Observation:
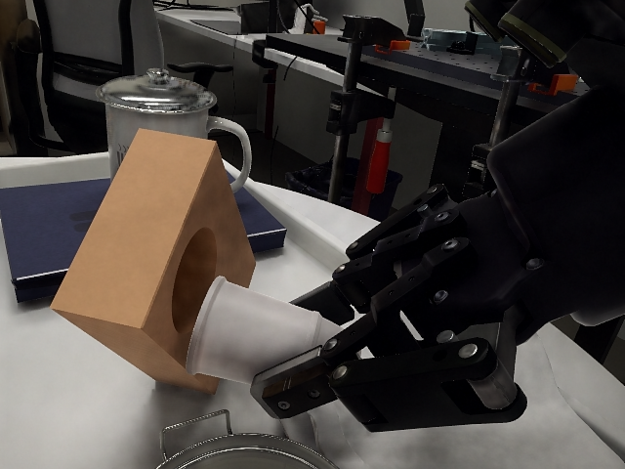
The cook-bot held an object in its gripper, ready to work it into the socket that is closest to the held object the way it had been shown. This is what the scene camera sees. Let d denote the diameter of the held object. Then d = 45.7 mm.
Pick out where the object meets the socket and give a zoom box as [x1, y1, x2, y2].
[10, 109, 370, 469]
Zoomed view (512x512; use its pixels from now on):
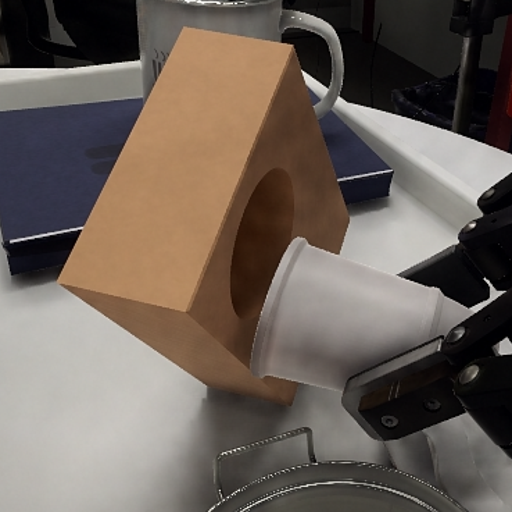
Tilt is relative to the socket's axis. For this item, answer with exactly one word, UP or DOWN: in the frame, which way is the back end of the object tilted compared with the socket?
DOWN
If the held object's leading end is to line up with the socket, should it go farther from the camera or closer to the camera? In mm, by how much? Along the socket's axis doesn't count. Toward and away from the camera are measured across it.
5.0 mm closer
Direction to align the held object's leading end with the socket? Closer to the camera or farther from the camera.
Closer
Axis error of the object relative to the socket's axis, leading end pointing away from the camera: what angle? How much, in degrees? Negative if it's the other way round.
-9
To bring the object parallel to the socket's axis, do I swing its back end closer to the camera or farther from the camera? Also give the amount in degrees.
9 deg closer
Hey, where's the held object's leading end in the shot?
[276, 305]
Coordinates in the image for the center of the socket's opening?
[265, 243]
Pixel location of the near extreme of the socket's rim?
[236, 233]
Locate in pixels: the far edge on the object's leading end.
[287, 304]
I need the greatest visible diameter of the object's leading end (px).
146
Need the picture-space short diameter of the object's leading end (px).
23
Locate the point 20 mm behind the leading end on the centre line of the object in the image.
[336, 322]
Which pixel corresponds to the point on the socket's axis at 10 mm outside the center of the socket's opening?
[294, 249]
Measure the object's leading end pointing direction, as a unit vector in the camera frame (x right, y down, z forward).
[-0.96, -0.28, 0.01]
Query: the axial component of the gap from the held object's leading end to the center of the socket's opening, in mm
7.0
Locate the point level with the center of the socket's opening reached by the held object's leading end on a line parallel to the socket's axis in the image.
[256, 300]
